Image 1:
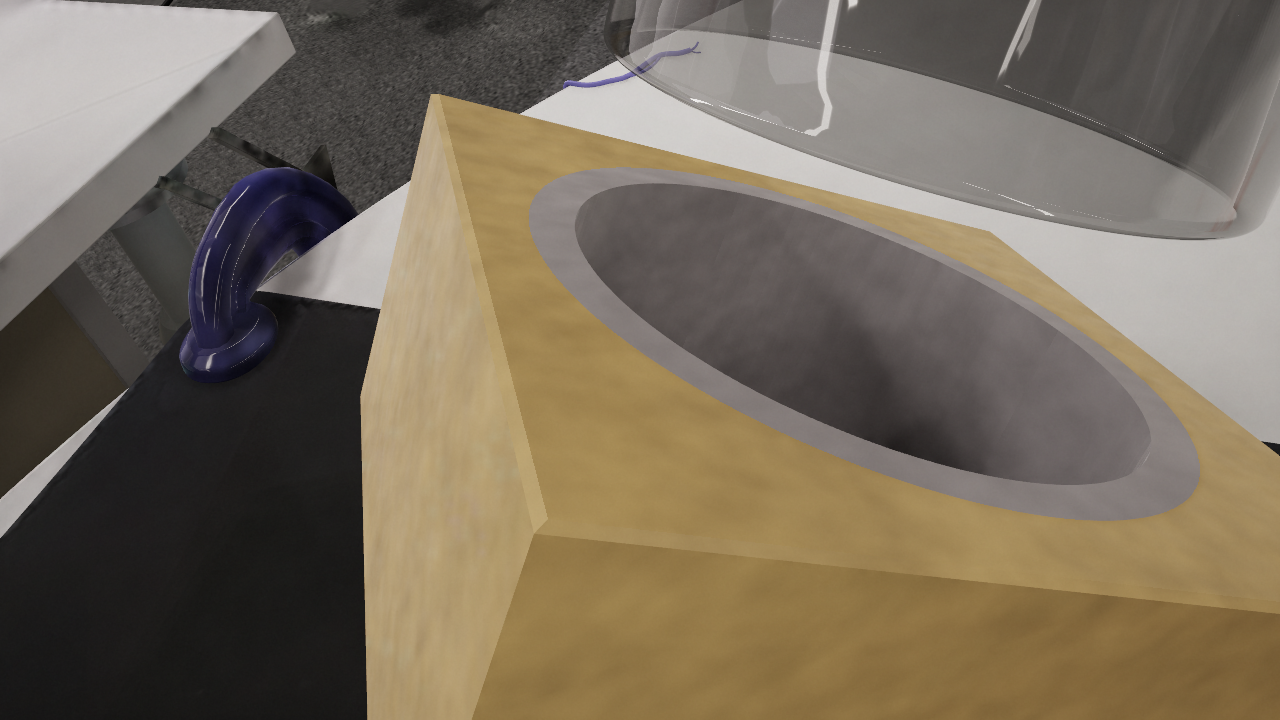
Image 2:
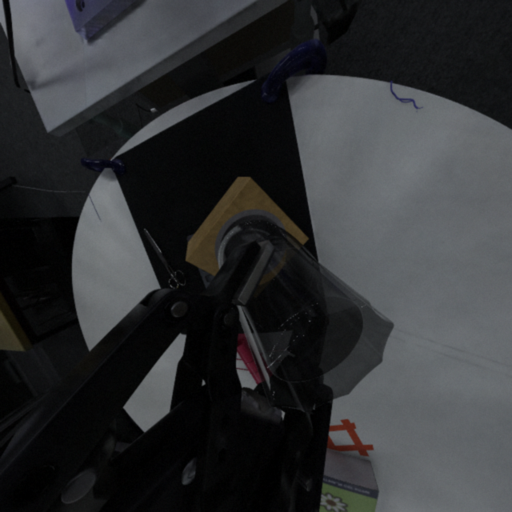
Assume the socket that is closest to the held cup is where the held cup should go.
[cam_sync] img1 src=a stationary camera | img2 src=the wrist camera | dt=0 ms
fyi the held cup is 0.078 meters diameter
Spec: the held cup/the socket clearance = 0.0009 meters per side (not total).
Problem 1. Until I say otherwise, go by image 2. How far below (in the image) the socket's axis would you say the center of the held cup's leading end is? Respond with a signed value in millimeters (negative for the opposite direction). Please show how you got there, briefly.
Leading end at [255, 256], socket at [253, 247]
Gap along the axis ≈ 26.5 mm
Pushed straight in, it lands at [248, 247]
Its miss has a component of 1.1 px up in the image
Scale that way ≈ 0.76 px/mm
Offset = 1.1 / 0.76 = 1.4 mm
So: -1.4
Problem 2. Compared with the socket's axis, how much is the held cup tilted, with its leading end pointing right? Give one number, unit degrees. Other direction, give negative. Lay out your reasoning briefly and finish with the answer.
Leading end at [255, 256]
50 mm back along its center line: [271, 279]
If it were straight, that would be at [274, 282]
The difference has a component of 2.8 px left
At about 1.18 px/mm, that's 2.8 / 1.18 = 2.4 mm
Its back end leans asin(2.4 / 50) = 3° that way, so its leading end points right
So: 3
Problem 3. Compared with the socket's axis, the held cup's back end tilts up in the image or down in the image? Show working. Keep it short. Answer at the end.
Leading end at [255, 256]
50 mm back along its center line: [271, 279]
If it were straight, that would be at [274, 282]
The difference has a component of 3.8 px up in the image
At about 1.04 px/mm, that's 3.8 / 1.04 = 3.7 mm
Its back end leans asin(3.7 / 50) = 4° that way, so its leading end points down in the image
So: Up
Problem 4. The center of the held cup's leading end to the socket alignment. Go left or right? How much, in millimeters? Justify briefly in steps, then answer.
Leading end at [255, 256], socket at [253, 247]
Gap along the axis ≈ 26.5 mm
Pushed straight in, it lands at [248, 247]
Its miss has a component of 4.8 px left
Scale that way ≈ 0.79 px/mm
Offset = 4.8 / 0.79 = 6.1 mm
So: Right, 6.1 mm
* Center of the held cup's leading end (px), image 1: [917, 116]
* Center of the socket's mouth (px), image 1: [859, 306]
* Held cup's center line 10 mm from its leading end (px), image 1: [946, 32]
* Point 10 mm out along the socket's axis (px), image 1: [889, 239]
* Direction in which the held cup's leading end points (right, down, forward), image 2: [-0.27, -0.36, 0.89]
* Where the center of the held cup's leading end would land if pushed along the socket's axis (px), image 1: [833, 309]
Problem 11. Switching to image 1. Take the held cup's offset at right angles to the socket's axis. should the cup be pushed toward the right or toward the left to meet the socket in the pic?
toward the right
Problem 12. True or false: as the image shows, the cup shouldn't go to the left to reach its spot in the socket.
True
